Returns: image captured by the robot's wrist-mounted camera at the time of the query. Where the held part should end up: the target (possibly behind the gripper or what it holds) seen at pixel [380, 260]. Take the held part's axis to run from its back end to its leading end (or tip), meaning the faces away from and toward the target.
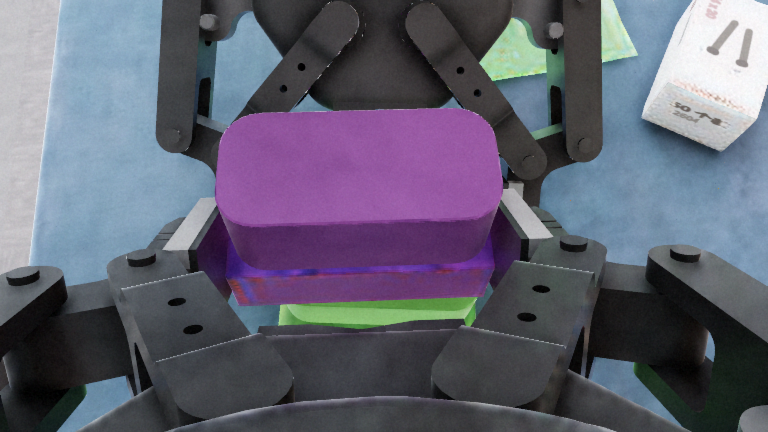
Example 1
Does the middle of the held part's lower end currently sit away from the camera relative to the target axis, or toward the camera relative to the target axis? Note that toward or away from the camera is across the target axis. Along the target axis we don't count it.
toward
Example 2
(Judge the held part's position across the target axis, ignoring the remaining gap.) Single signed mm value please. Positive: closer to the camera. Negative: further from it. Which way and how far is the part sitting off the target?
2.3
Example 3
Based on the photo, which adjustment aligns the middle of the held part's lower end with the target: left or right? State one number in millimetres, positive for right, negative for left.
5.7
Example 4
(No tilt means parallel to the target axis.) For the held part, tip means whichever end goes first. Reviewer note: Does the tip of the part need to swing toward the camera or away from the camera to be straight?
The tip needs to swing 5.9° away from the camera.
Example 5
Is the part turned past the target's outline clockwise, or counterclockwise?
counterclockwise
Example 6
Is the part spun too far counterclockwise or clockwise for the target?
Counterclockwise
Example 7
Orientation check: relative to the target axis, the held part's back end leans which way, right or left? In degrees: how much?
0.3 deg right
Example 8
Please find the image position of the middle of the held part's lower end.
[360, 247]
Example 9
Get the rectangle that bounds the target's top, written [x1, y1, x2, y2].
[279, 214, 481, 311]
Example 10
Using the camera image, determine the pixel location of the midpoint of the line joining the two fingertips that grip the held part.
[360, 231]
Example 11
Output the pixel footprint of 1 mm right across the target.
3.3
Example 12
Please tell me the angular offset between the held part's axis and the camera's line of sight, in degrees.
25.8
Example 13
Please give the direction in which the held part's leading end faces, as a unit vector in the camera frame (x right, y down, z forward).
[-0.02, 0.48, 0.88]
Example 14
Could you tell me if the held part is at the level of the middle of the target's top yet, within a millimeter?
no
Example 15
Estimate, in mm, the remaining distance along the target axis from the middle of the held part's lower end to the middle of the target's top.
18.2 mm
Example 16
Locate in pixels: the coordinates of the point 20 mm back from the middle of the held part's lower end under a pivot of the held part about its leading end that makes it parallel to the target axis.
[359, 219]
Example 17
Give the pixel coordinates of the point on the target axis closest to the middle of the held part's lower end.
[381, 239]
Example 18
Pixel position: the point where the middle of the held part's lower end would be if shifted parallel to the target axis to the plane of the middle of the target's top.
[361, 268]
